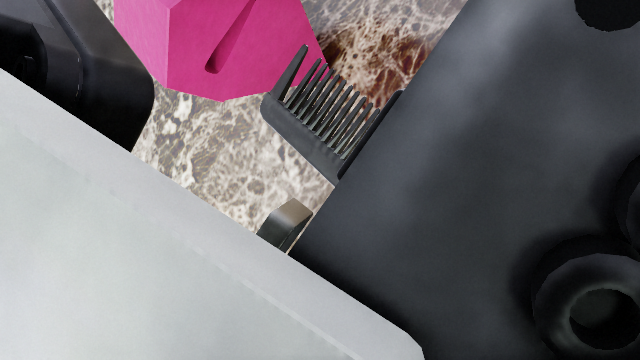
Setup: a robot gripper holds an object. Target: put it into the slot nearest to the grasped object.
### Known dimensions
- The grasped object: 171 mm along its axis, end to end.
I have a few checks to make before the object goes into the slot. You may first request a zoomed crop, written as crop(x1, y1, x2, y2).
crop(150, 0, 370, 220)
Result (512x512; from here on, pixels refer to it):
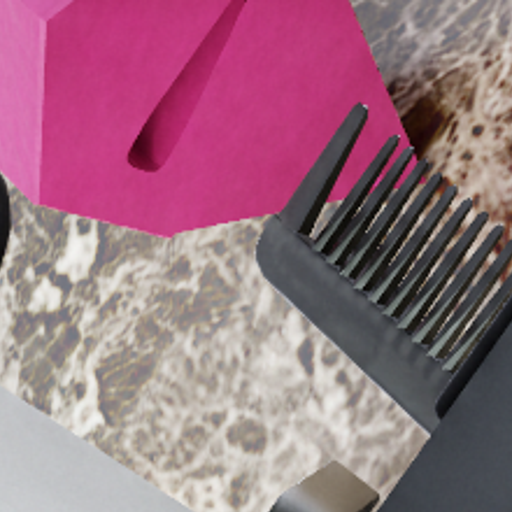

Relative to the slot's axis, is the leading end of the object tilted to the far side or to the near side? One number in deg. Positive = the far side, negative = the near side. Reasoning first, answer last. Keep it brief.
Leading end at (305, 182)
20 mm back along its center line: (409, 272)
If it were straight, that would be at (409, 270)
The difference has a component of 1.3 px to the far side
At about 4.03 px/mm, that's 1.3 / 4.03 = 0.3 mm
Its back end leans asin(0.3 / 20) = 1° that way, so its leading end points to the near side
=> -1

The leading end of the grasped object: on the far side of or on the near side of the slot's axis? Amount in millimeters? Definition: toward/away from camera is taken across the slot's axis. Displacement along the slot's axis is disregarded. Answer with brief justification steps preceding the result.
Leading end at (305, 182), slot at (190, 82)
Gap along the axis ≈ 28.9 mm
Pushed straight in, it lands at (172, 69)
Its miss has a component of 22.5 px to the near side
Scale that way ≈ 5.03 px/mm
Offset = 22.5 / 5.03 = 4.5 mm
=> 4.5 mm to the near side
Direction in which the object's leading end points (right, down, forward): [-0.66, -0.63, 0.41]
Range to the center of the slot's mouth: 18.8 cm
